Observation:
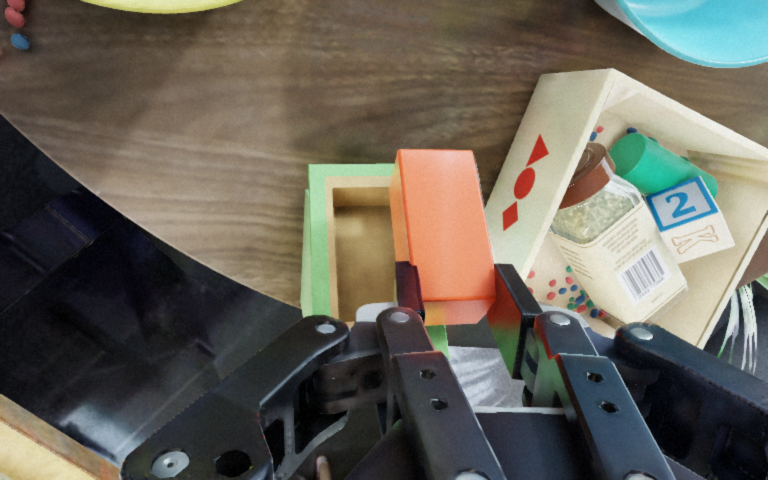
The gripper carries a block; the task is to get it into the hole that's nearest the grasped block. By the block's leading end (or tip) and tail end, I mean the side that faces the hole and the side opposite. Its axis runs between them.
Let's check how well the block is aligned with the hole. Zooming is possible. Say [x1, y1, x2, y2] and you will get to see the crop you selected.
[260, 130, 600, 470]
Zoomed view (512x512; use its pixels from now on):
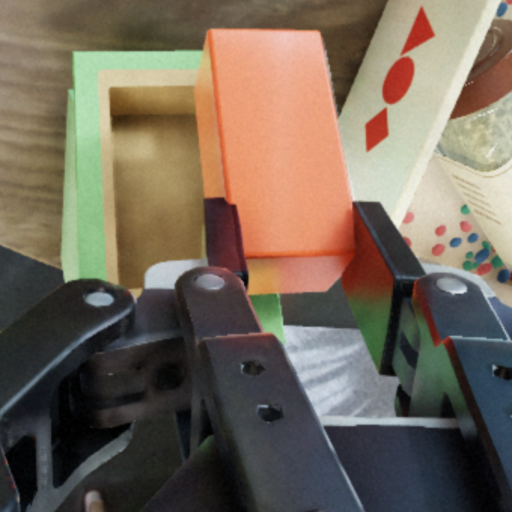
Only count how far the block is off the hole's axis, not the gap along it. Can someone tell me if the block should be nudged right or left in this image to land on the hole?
It should be nudged left.
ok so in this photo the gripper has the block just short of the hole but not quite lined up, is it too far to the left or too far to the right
too far to the right
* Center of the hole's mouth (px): (169, 179)
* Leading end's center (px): (256, 185)
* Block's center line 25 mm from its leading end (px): (279, 142)
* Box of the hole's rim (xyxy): [108, 85, 236, 289]
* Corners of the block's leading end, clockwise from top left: (192, 89), (293, 89), (327, 292), (213, 297)
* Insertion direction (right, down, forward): [-0.11, 0.44, 0.89]
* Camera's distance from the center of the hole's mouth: 20.6 cm
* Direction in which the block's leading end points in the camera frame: [-0.14, 0.44, 0.89]
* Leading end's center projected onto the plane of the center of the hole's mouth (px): (251, 196)
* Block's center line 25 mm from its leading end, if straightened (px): (277, 141)
